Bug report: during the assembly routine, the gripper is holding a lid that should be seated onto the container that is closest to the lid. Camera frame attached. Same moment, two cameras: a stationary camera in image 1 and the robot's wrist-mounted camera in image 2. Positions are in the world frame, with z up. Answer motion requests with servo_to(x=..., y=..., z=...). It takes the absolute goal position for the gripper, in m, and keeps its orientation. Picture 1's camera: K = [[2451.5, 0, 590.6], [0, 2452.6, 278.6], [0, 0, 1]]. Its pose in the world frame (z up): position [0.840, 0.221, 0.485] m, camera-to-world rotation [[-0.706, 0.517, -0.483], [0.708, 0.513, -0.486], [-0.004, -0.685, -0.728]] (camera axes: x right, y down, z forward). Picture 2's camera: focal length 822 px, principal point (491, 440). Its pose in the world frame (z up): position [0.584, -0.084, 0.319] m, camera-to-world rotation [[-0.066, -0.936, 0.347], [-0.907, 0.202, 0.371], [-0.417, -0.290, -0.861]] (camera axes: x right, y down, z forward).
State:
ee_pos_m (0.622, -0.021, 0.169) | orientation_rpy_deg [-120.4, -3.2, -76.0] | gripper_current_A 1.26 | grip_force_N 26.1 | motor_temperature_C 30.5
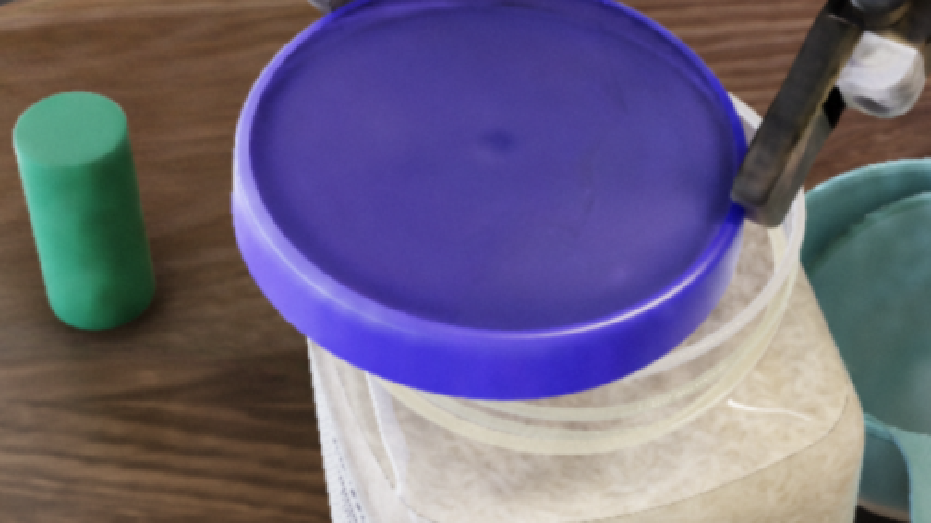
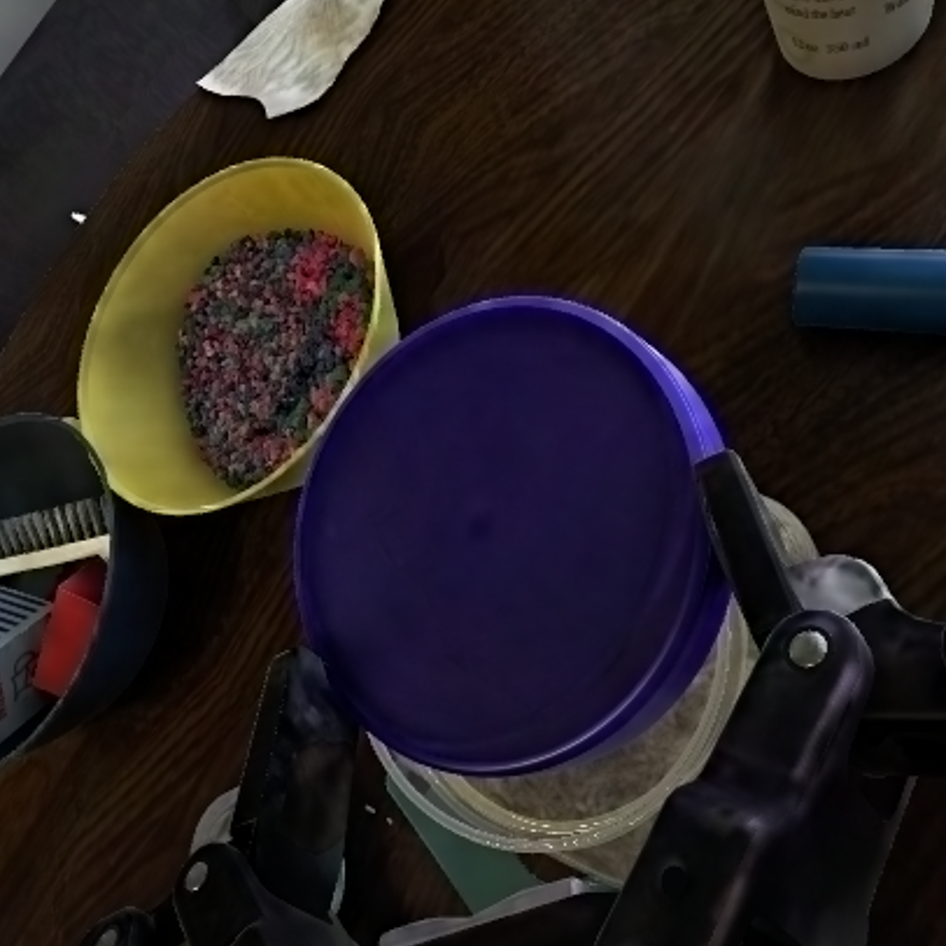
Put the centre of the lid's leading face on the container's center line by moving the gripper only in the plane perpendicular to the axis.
servo_to(x=0.604, y=-0.017, z=0.169)
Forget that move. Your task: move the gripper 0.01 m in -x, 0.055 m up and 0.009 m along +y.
servo_to(x=0.612, y=-0.012, z=0.224)
